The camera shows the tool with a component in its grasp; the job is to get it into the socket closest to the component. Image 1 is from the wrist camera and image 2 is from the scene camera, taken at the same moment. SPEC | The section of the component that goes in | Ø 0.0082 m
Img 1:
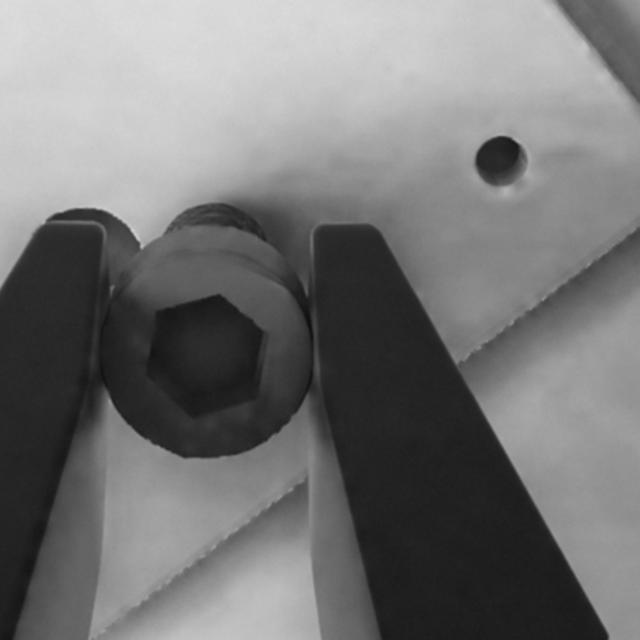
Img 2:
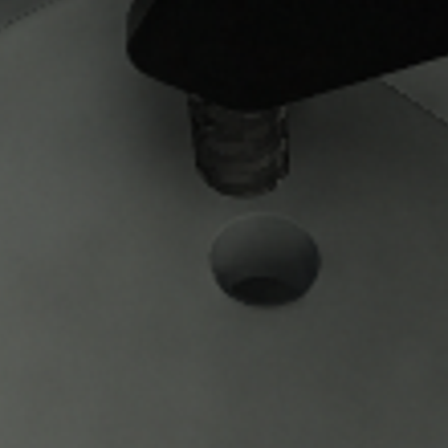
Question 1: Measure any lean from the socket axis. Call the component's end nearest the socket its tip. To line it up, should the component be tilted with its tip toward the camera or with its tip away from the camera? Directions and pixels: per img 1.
Tilt it 3.6° with its tip toward the camera.

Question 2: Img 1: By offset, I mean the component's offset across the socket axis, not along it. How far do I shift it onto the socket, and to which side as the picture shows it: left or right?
9 mm to the left

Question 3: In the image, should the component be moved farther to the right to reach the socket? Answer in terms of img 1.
No

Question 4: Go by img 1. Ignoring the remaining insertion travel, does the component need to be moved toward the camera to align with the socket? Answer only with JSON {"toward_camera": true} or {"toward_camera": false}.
{"toward_camera": false}

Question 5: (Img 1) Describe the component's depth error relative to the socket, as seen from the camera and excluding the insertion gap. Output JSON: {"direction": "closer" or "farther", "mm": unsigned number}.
{"direction": "closer", "mm": 3}

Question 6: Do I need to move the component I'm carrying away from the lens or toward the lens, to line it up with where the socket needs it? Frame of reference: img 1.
I need to move it away from the lens.
